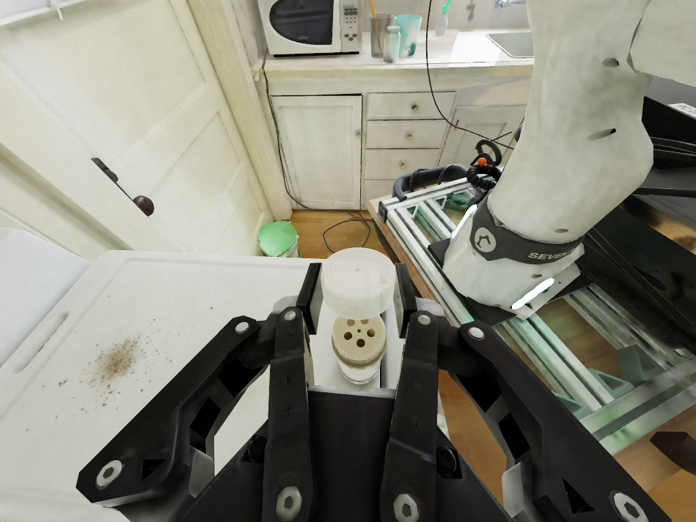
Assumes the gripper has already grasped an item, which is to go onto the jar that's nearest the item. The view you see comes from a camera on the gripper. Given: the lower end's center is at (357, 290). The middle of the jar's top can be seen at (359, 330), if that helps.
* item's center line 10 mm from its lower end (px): (357, 279)
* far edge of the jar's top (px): (358, 305)
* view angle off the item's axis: 42.5°
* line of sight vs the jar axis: 19.1°
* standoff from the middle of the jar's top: 3.8 cm

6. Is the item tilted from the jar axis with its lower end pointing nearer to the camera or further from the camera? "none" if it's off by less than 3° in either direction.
nearer

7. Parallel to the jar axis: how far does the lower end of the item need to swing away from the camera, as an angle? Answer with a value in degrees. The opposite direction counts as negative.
13.9

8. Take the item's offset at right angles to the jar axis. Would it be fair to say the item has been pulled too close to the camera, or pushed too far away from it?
pushed
